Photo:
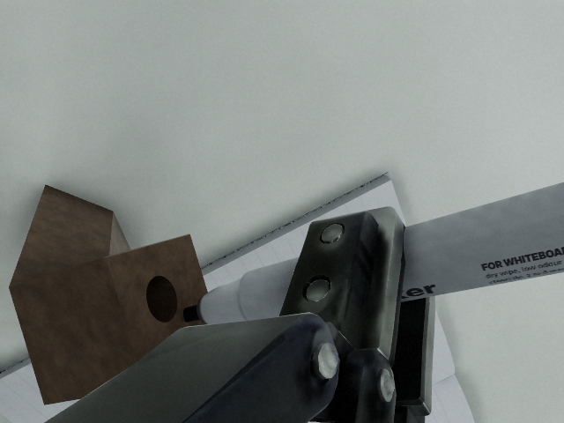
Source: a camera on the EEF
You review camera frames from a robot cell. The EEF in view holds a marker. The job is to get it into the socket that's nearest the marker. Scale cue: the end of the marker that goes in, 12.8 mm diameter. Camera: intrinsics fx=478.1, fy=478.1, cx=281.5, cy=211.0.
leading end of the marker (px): [184, 315]
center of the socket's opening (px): [162, 298]
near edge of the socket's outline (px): [147, 302]
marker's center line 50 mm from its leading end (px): [327, 282]
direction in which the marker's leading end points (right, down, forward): [-0.84, 0.28, 0.48]
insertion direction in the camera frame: [-0.88, 0.27, 0.38]
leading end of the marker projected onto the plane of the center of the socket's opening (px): [182, 316]
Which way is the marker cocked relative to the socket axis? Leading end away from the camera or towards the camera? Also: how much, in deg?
away, 6°
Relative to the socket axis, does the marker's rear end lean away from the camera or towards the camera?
towards
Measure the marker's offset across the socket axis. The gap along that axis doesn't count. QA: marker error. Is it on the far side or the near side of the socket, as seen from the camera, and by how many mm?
Far side, 7.5 mm
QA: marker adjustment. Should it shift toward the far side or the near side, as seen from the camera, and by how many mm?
Near side, 7.5 mm
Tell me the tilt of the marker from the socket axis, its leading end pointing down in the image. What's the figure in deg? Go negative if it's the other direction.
0
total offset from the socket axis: 9.9 mm
